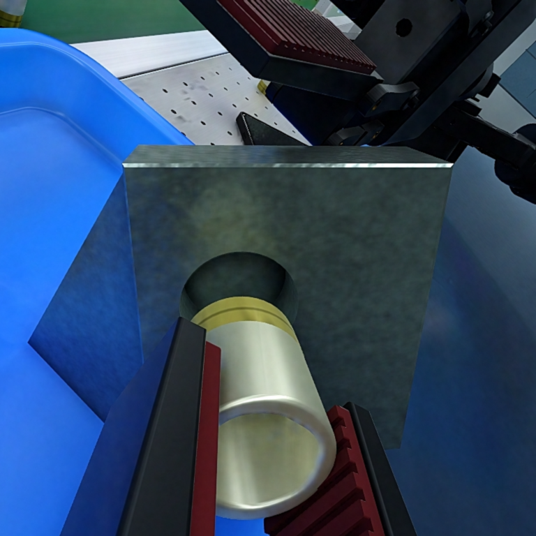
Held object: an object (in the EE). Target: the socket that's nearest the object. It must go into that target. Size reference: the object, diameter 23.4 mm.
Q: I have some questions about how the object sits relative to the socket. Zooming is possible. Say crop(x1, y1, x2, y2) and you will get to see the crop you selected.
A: crop(10, 120, 340, 450)
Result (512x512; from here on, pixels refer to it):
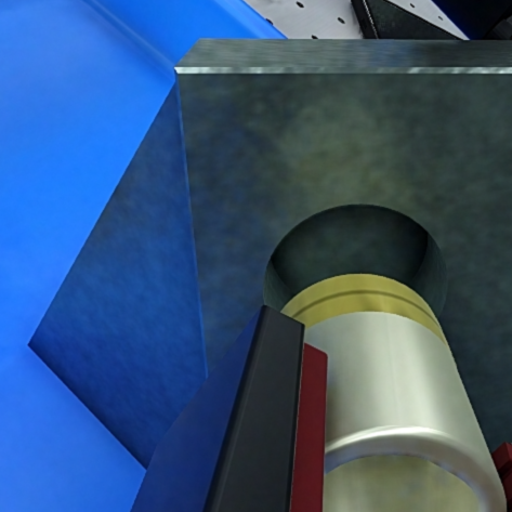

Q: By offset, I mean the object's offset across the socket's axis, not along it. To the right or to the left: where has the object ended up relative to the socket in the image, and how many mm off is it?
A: To the left, 1.6 mm

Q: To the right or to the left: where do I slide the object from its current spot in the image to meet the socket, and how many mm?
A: To the right, 1.6 mm

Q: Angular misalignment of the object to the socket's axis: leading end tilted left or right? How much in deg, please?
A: left, 1°

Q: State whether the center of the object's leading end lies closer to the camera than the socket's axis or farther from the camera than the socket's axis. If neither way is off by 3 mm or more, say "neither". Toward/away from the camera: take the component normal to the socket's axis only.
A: neither

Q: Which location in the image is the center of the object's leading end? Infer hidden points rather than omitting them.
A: (354, 352)

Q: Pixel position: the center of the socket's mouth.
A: (357, 290)

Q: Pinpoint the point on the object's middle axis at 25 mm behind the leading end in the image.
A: (378, 493)

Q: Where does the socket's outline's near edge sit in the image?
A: (344, 205)

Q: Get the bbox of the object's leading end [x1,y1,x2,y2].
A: [264, 272, 441, 424]

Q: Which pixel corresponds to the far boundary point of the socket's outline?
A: (367, 366)

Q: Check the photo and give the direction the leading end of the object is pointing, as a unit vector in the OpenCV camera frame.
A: [-0.15, -0.39, 0.91]

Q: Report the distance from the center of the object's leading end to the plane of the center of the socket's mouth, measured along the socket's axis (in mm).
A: 15.6 mm

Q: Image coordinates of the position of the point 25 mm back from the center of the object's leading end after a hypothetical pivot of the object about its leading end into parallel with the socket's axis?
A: (373, 494)

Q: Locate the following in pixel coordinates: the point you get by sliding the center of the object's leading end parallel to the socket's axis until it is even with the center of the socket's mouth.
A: (347, 294)
